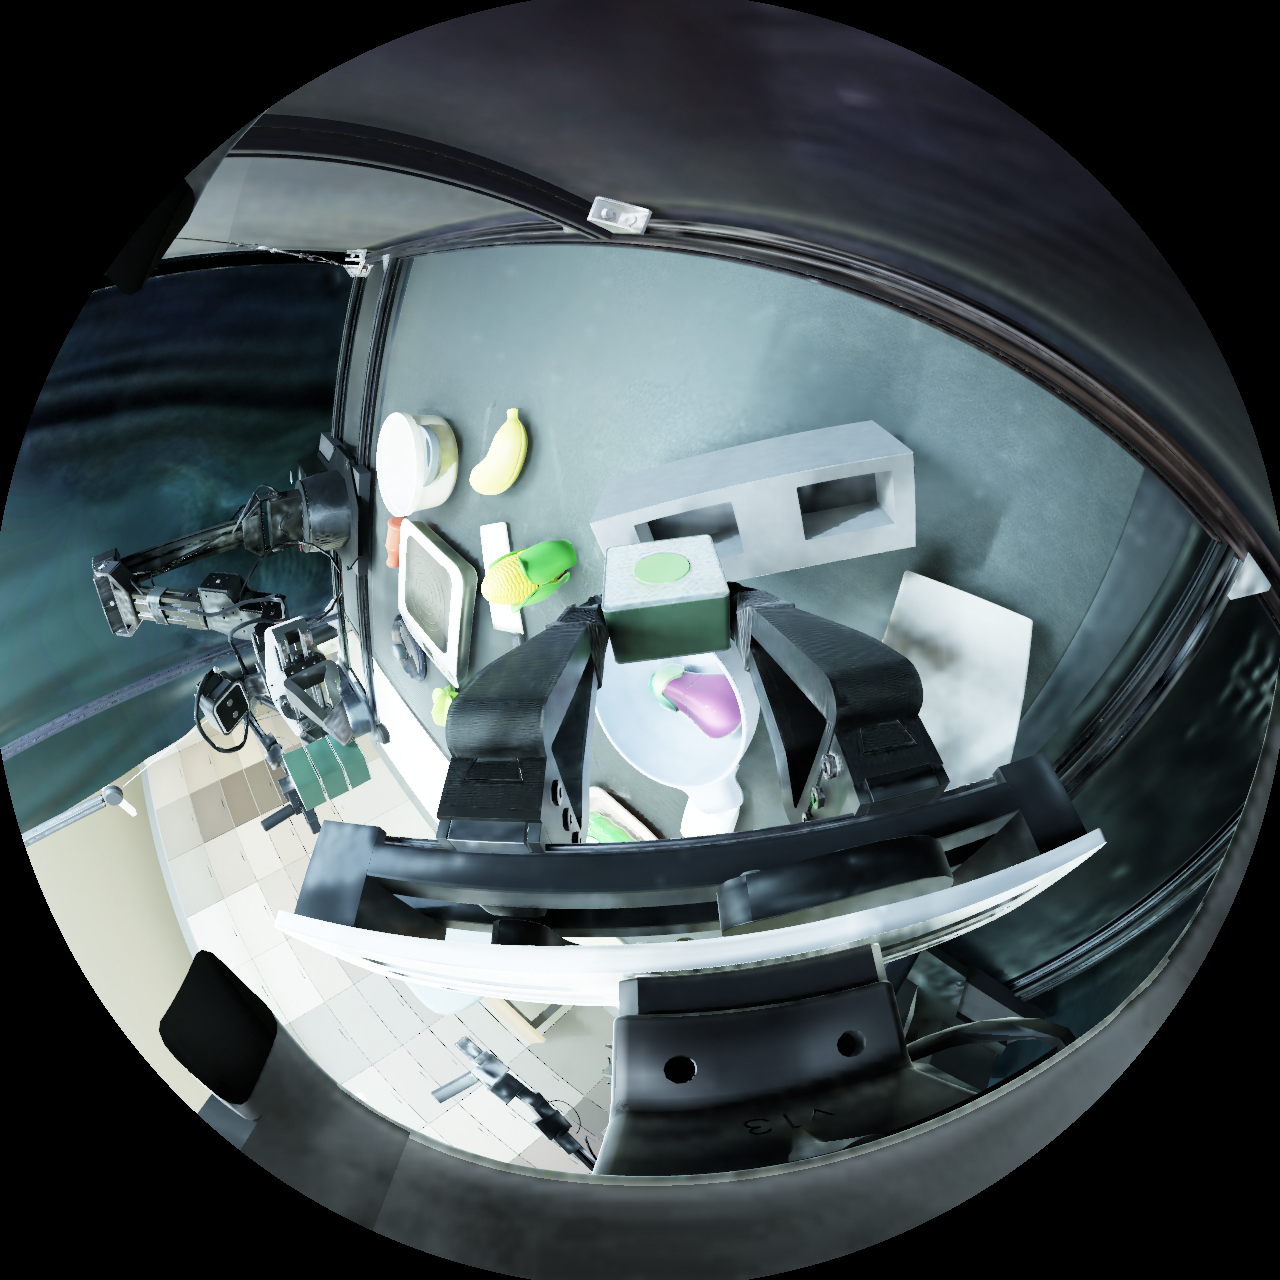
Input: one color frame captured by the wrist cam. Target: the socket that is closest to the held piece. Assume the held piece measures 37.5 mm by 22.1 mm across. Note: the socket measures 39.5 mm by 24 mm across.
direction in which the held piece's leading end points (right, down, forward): [-0.03, -0.65, 0.76]
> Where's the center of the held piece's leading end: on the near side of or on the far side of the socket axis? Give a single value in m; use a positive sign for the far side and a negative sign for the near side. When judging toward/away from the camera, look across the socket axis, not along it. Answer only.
0.0017
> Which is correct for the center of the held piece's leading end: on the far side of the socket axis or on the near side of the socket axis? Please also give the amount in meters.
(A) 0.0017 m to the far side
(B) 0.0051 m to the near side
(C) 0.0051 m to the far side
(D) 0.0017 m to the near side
A
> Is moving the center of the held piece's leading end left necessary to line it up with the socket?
no
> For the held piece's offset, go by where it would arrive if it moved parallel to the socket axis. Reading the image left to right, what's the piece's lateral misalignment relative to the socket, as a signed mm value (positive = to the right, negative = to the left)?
-10.1 mm
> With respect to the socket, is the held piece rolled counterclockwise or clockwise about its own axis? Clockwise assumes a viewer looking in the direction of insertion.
clockwise
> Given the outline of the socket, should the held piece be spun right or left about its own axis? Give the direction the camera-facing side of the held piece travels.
left
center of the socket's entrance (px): [689, 538]
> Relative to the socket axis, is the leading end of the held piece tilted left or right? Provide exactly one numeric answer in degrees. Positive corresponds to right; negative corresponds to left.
-7.5
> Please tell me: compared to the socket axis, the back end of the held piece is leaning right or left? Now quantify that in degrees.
7.5° right
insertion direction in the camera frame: [0.10, -0.66, 0.74]
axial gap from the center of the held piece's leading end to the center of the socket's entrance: 0.0191 m
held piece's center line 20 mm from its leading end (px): [665, 597]
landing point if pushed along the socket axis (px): [664, 540]
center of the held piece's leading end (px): [661, 565]
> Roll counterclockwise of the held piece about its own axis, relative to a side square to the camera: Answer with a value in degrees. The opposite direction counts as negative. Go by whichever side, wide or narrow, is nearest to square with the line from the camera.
0.3
